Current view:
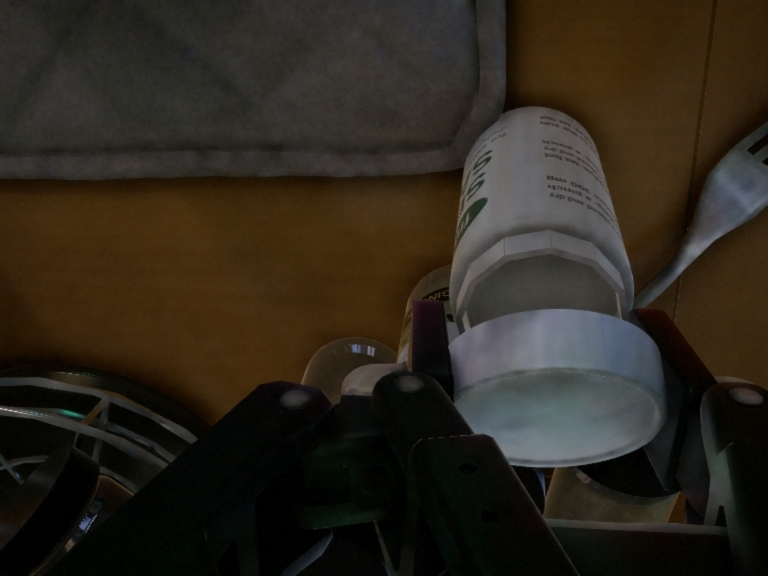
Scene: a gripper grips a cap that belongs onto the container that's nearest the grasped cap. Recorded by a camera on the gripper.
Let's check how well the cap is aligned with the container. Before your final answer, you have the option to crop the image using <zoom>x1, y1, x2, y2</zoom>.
<zoom>410, 190, 760, 540</zoom>
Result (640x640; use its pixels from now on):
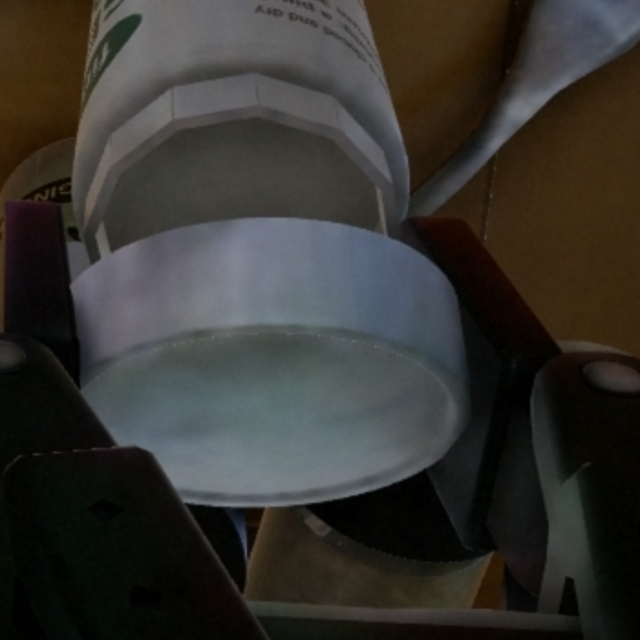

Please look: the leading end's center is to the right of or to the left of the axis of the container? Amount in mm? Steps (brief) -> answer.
Leading end at (251, 325), container at (242, 245)
Gap along the axis ≈ 15.5 mm
Pushed straight on, it lands at (243, 246)
Its miss has a component of 0.9 px right
Scale that way ≈ 8.88 px/mm
Offset = 0.9 / 8.88 = 0.1 mm
Answer: 0.1 mm right

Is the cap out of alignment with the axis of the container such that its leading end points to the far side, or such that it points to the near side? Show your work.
If it were straight, the cap would be seen about 36° from end-on
It's seen about 60° from end-on
Its back end leans 60 - 36 = 24° to the far side, so its leading end points to the near side
Answer: Near side
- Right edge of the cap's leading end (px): (458, 312)
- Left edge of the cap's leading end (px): (55, 337)
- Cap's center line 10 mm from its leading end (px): (258, 411)
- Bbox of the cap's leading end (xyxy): [53, 215, 457, 413]
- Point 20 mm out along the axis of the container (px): (252, 349)
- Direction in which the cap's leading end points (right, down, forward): [0.05, -0.81, 0.58]
